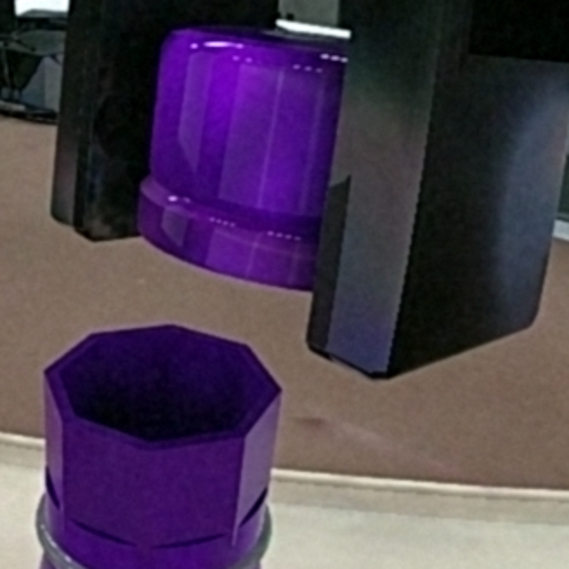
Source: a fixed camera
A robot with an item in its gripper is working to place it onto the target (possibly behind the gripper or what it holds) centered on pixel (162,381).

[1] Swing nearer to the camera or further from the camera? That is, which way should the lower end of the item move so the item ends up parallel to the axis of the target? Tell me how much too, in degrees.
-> 8 degrees further

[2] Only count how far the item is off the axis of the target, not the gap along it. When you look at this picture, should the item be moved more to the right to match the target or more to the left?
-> left

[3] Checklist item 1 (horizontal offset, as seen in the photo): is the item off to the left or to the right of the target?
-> Right

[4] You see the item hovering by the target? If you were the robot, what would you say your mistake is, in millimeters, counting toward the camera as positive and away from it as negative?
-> +3.5 mm

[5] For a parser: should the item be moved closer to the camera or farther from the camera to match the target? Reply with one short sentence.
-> It should be moved farther from the camera.

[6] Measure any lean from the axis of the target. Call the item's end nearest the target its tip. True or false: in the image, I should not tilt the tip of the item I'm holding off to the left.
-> True

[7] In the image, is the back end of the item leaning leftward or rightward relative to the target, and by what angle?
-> Rightward, 3°
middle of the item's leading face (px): (301, 241)
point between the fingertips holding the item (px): (276, 274)
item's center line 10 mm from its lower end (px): (317, 129)
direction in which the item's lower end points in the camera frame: [-0.09, 0.97, 0.22]
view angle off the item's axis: 76 degrees
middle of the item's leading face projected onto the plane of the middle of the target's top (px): (282, 409)
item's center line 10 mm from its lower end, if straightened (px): (311, 132)
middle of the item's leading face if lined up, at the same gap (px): (169, 217)
